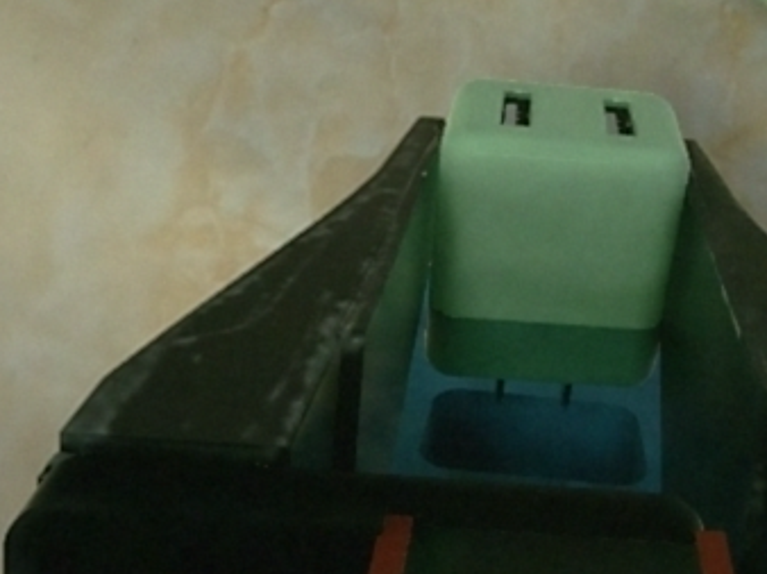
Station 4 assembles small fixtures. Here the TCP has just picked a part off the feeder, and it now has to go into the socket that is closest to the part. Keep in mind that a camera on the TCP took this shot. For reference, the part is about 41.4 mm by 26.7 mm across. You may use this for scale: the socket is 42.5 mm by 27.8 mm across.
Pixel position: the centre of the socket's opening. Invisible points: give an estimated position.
(535, 432)
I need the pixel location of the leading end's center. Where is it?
(531, 400)
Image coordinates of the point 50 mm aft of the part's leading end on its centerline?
(560, 172)
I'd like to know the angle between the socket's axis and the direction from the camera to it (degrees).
62°
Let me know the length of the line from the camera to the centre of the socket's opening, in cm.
18.3 cm
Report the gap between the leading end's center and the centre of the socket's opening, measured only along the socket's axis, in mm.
6.8 mm
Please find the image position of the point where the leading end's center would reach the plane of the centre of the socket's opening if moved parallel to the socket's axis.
(526, 437)
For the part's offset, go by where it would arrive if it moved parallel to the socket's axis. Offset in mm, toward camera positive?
1.8 mm
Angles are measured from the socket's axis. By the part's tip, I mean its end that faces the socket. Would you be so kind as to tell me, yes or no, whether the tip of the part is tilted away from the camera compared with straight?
Yes
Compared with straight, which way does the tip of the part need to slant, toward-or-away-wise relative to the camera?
Toward the camera
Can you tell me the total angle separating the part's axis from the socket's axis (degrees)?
19°
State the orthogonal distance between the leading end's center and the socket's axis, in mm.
2.4 mm
